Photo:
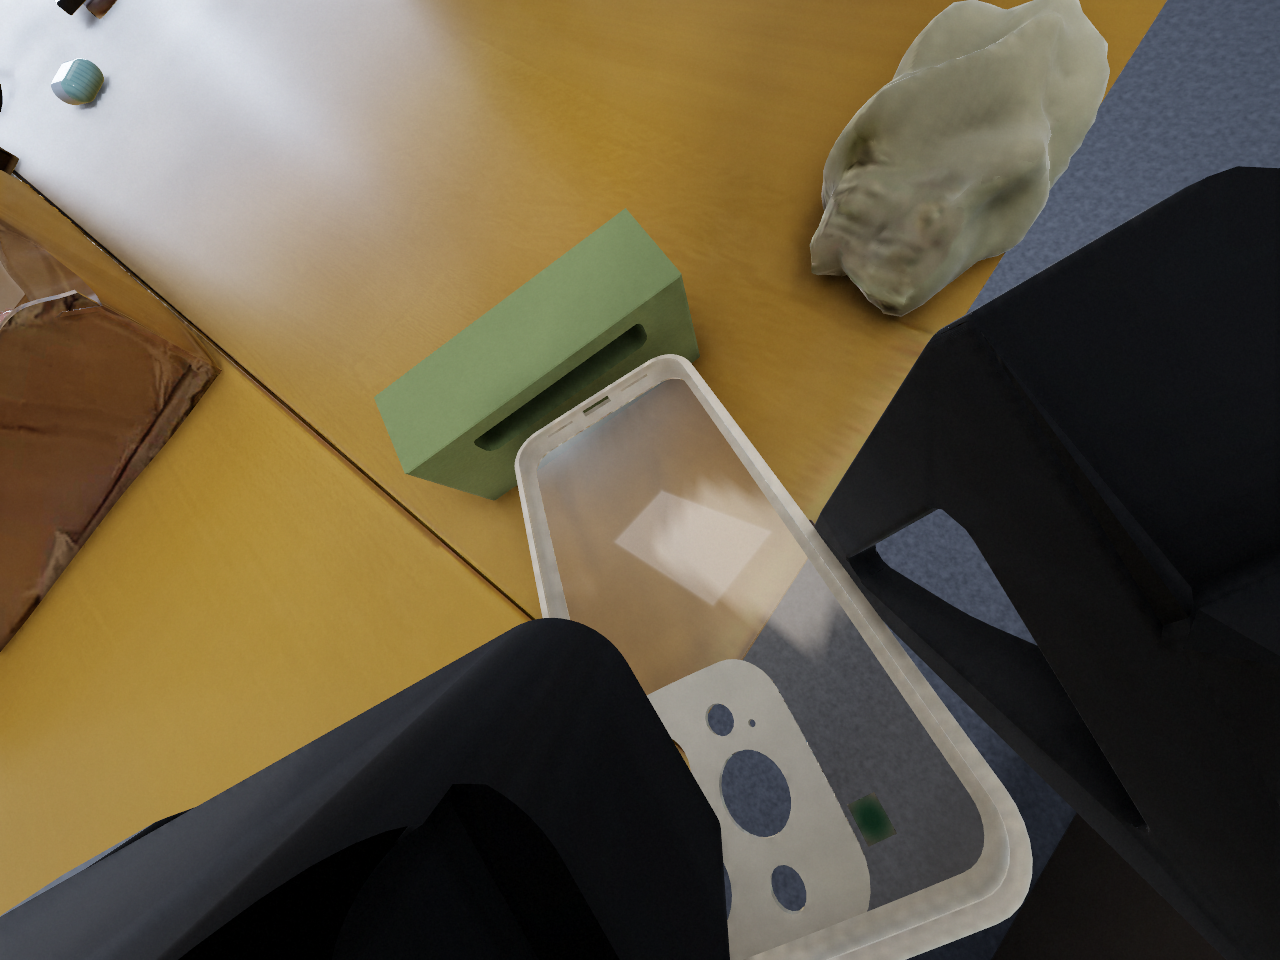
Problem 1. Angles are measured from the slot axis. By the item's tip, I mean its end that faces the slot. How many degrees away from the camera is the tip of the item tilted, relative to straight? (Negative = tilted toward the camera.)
20°

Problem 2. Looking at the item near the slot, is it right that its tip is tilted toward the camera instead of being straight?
No

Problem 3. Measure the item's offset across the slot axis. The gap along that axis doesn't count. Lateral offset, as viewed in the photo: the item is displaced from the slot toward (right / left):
Right

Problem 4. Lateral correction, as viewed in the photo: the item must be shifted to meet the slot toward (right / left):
Left

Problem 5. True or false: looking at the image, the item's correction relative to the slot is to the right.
False

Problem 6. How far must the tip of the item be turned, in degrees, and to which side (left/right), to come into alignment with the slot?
7 degrees, left

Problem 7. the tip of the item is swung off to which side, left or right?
right
